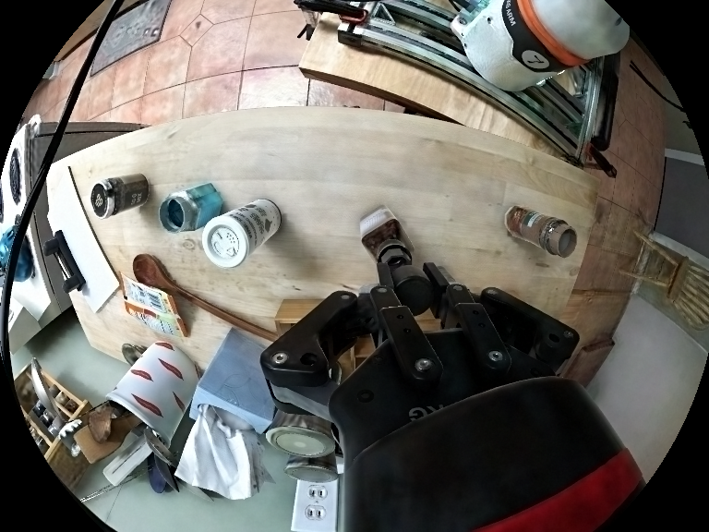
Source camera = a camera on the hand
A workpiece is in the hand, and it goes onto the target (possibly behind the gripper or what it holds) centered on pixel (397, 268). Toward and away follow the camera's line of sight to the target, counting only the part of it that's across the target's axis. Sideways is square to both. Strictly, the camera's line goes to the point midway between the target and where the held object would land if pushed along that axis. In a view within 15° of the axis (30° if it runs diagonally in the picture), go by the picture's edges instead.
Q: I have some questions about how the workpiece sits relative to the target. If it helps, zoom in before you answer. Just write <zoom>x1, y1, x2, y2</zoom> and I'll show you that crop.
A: <zoom>360, 230, 460, 330</zoom>
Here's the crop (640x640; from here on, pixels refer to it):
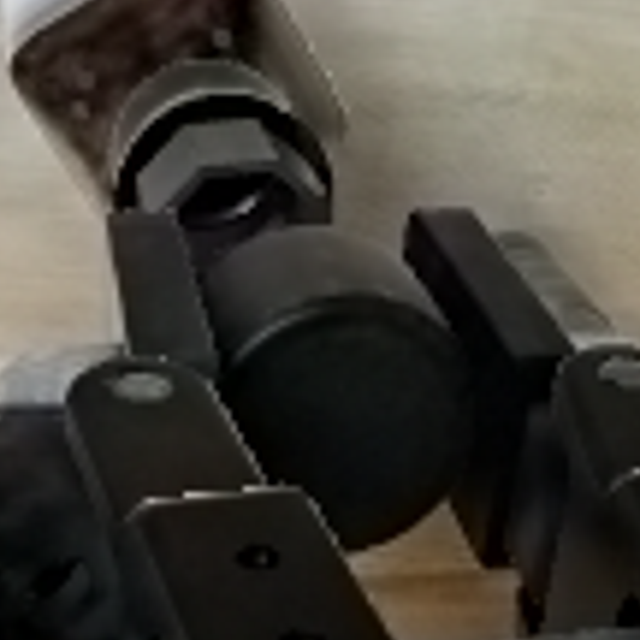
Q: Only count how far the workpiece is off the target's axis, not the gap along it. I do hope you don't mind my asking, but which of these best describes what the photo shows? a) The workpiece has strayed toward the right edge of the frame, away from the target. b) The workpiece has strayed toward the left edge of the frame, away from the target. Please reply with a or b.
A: a
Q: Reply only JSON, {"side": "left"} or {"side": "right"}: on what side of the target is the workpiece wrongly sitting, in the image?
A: {"side": "right"}
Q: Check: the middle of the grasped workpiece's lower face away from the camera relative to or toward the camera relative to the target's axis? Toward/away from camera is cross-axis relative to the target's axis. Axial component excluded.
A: Away
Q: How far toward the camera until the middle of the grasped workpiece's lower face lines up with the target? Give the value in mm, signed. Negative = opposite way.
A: 3.5
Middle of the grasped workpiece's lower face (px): (303, 348)
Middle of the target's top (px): (243, 249)
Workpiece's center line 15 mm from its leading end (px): (334, 419)
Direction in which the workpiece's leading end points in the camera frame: [0.00, -0.37, 0.93]
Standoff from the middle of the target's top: 19.7 mm
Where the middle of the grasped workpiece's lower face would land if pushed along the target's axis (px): (269, 269)
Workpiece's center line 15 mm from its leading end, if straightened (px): (334, 420)
